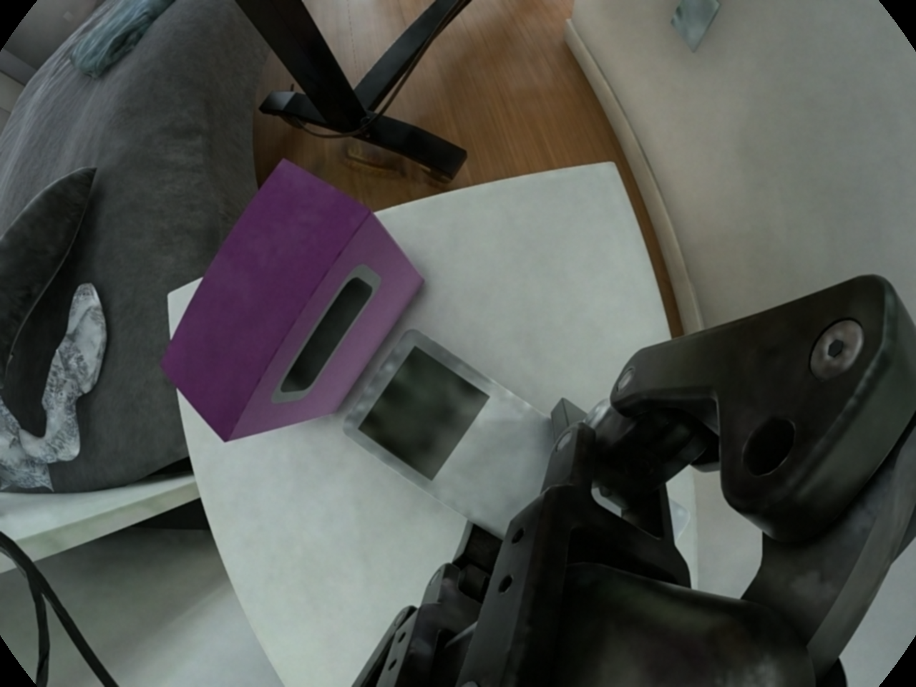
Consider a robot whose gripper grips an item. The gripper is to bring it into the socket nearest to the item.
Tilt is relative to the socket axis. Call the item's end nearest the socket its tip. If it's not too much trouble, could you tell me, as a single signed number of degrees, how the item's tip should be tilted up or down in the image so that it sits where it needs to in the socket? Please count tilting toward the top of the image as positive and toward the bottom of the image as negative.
+1.6°
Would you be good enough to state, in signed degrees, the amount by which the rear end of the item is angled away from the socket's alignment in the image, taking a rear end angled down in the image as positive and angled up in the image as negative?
-1.6°
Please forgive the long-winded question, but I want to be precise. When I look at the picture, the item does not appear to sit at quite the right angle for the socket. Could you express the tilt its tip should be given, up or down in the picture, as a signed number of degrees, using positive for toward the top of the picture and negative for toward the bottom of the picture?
+1.6°
